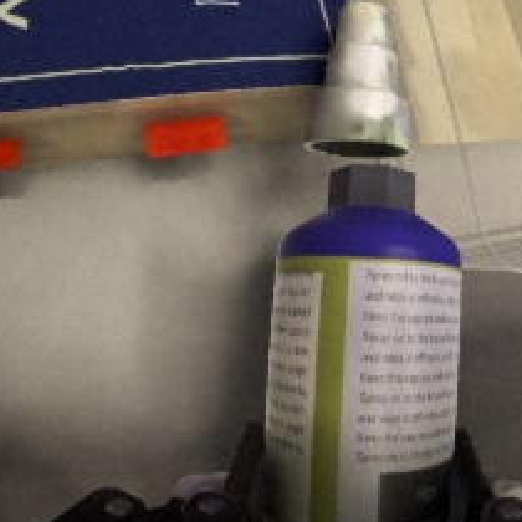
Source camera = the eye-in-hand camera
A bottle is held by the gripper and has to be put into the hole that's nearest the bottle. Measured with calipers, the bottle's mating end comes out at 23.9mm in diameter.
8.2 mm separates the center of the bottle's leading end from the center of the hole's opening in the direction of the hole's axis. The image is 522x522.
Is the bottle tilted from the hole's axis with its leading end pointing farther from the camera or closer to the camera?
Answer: Farther
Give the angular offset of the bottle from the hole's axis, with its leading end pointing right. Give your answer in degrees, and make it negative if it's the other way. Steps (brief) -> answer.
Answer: Leading end at (373, 177)
50 mm back along its center line: (364, 354)
If it were straight, that would be at (362, 349)
The difference has a component of 1.2 px right
At about 3.62 px/mm, that's 1.2 / 3.62 = 0.3 mm
Its tail end leans asin(0.3 / 50) = 0° that way
Answer: 0
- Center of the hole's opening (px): (355, 149)
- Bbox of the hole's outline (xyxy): [310, 140, 401, 157]
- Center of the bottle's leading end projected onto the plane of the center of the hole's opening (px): (375, 149)
